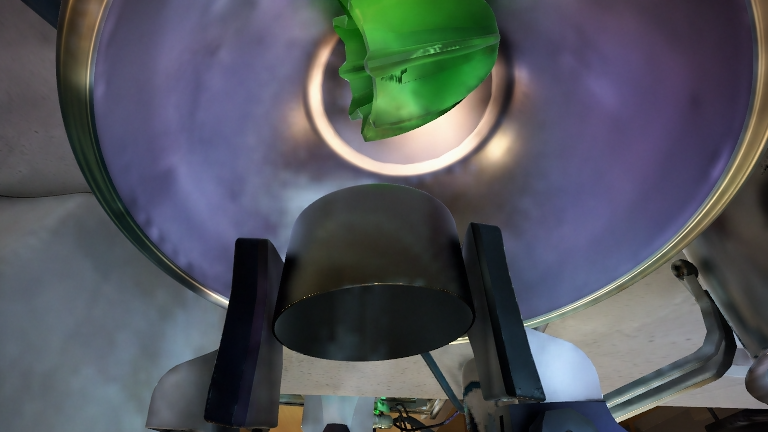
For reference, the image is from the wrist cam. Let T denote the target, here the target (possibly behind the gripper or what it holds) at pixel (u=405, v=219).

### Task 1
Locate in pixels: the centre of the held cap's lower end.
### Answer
[373, 234]
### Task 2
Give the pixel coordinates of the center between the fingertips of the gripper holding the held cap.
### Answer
[370, 238]
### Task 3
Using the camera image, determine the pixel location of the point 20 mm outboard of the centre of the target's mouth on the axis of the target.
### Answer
[406, 268]
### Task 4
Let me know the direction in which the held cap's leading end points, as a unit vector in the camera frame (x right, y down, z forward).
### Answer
[-0.06, -0.78, 0.62]
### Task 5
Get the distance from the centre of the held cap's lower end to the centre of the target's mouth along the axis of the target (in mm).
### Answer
21.8
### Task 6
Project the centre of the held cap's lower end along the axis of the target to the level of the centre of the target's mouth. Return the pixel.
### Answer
[376, 179]
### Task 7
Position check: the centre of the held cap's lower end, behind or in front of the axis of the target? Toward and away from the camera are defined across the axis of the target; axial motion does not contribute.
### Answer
In front
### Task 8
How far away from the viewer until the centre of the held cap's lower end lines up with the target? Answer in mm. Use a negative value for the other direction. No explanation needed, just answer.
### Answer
17.5
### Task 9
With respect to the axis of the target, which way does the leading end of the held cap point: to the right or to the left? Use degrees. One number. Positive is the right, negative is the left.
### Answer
-5
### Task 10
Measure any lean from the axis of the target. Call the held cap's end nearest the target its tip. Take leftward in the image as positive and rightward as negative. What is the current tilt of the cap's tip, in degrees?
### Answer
5°
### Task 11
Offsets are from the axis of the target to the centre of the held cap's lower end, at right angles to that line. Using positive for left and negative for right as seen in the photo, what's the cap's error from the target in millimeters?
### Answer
+9.2 mm
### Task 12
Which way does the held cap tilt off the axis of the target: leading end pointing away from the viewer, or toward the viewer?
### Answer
Toward
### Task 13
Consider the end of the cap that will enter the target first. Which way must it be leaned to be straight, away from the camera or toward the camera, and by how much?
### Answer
Away from the camera, 5°
